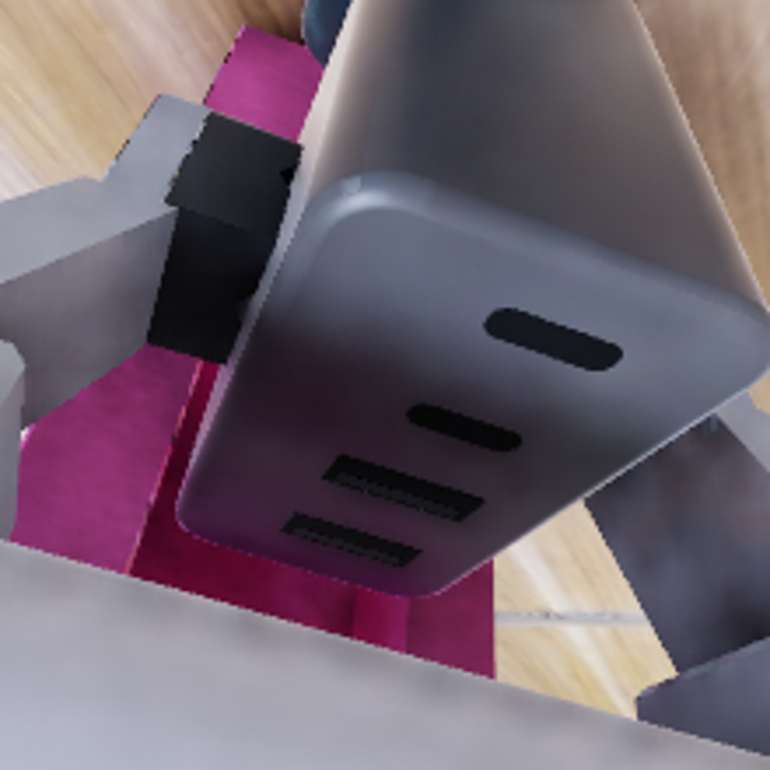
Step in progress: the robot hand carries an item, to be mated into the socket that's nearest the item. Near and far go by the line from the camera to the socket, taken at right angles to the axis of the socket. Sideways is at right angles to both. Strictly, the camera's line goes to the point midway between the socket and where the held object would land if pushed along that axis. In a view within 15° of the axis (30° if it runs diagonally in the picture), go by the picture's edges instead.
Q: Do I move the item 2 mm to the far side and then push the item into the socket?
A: No. That move goes the wrong way. Shift the item 2 mm to the near side. Then slide it straight in.
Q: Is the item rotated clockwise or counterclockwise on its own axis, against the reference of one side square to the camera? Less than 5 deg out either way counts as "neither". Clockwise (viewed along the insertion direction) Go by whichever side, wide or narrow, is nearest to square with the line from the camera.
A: Counterclockwise
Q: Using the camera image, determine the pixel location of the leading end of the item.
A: (326, 402)
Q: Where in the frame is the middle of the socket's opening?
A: (302, 439)
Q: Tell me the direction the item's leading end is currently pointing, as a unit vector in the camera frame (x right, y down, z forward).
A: [-0.32, 0.65, 0.69]
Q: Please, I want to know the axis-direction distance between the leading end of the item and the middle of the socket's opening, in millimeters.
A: 7
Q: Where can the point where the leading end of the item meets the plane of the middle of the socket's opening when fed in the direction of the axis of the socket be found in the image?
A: (311, 426)
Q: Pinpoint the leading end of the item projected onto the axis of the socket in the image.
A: (317, 414)
